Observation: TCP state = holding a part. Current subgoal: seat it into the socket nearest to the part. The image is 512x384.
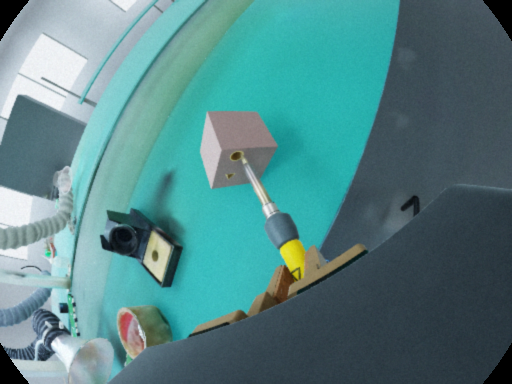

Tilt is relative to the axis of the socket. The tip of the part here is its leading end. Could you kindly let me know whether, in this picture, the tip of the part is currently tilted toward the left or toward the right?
The tip is tilted toward the left.

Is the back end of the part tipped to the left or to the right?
right

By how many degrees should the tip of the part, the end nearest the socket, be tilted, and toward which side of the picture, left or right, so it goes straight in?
3° to the right

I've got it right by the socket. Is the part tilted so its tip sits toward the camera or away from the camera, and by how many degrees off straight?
Tip away from the camera, 7°

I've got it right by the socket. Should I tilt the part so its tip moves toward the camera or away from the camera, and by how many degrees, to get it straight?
Tip toward the camera, 7°

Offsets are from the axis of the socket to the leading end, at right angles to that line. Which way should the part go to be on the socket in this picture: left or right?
left
